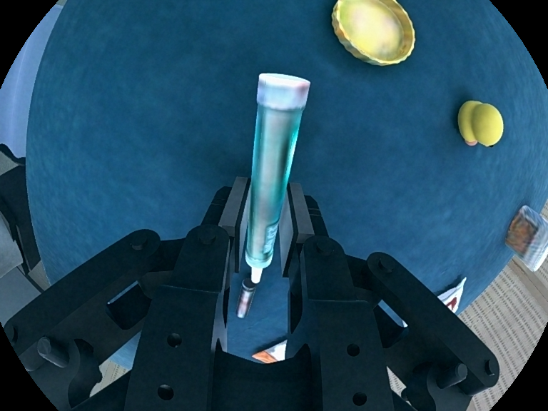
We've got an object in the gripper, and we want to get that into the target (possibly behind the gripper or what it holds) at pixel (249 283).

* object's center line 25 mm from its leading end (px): (257, 262)
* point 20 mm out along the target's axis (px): (254, 264)
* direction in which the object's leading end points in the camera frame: [-0.13, 0.72, 0.68]
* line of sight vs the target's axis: 41°
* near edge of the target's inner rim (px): (248, 287)
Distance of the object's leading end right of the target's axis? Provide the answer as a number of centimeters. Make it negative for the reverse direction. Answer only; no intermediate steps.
+0.34
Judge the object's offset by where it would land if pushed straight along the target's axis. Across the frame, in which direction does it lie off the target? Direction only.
right
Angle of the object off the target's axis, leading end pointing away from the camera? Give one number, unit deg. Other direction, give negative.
+17
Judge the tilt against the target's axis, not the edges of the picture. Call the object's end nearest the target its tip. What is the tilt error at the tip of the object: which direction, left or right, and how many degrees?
Right, 4°
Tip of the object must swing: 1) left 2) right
1
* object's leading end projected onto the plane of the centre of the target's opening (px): (254, 284)
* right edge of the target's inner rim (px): (255, 284)
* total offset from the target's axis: 0.34 cm
